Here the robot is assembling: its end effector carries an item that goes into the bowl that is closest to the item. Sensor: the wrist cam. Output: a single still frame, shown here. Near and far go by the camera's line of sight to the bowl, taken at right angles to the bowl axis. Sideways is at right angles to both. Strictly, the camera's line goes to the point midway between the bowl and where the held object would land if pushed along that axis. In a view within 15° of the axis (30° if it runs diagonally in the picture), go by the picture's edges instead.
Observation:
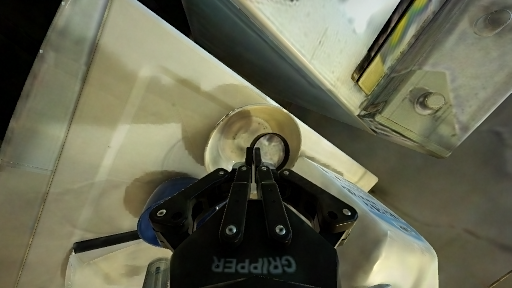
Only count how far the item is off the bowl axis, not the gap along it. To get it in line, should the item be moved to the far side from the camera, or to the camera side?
To the far side from the camera, 8 mm.
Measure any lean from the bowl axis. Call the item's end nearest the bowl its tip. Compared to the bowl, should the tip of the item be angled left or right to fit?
Right.
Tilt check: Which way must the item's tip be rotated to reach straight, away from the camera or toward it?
The tip must be rotated 16° toward the camera.
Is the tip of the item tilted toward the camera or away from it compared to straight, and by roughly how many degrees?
Away from the camera, 16°
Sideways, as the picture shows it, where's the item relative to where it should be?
Too far right
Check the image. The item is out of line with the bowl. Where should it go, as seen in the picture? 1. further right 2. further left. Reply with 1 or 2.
2
